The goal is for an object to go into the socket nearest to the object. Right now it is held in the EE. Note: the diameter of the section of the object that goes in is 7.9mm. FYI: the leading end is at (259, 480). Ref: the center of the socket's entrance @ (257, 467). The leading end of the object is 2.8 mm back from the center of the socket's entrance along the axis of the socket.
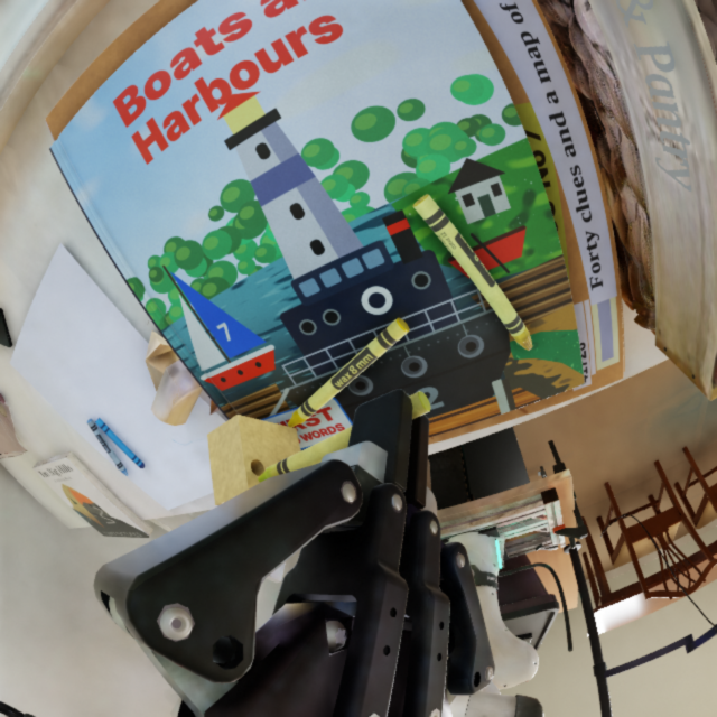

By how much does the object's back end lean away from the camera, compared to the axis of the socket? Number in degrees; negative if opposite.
-1
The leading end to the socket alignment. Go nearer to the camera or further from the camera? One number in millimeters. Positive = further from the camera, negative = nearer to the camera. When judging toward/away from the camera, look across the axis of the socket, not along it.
+5.4
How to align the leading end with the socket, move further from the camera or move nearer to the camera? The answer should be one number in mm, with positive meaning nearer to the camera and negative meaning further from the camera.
-5.4
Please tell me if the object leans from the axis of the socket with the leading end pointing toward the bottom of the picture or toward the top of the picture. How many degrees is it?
up, 1°
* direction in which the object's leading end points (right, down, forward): [-0.78, 0.48, 0.41]
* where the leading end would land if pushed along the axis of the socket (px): (255, 481)
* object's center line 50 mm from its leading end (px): (337, 444)
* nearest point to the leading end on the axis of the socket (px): (261, 466)
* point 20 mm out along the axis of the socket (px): (284, 454)
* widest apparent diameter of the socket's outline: 18 px
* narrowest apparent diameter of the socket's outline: 12 px
